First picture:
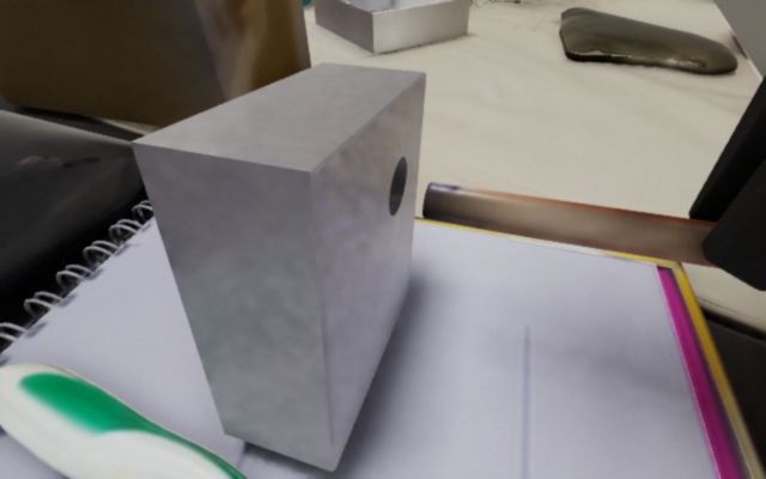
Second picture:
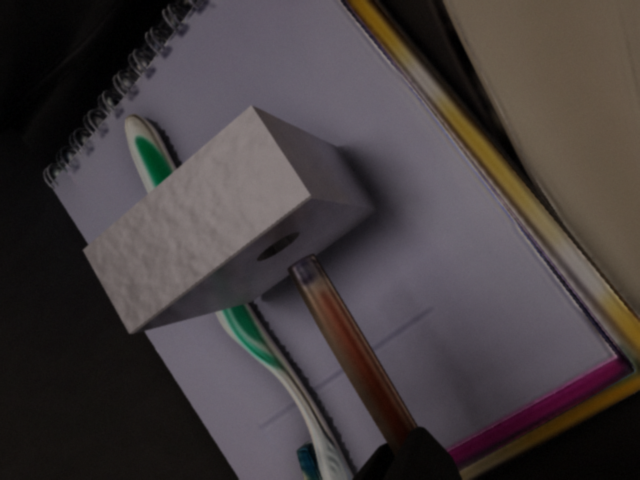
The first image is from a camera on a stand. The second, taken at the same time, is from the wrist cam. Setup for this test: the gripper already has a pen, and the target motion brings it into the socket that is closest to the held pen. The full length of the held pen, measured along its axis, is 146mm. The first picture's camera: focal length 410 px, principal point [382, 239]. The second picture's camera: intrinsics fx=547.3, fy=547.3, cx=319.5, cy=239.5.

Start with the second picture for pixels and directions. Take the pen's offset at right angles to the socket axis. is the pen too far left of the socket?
no
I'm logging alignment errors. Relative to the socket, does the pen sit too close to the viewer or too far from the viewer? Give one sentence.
It sits too far from the viewer.
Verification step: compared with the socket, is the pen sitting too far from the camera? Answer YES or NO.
YES
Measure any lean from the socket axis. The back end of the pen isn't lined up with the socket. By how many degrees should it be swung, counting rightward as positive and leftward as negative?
+2°
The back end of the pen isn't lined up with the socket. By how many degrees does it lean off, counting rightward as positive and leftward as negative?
-2°
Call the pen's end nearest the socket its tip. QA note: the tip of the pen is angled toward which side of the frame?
Right
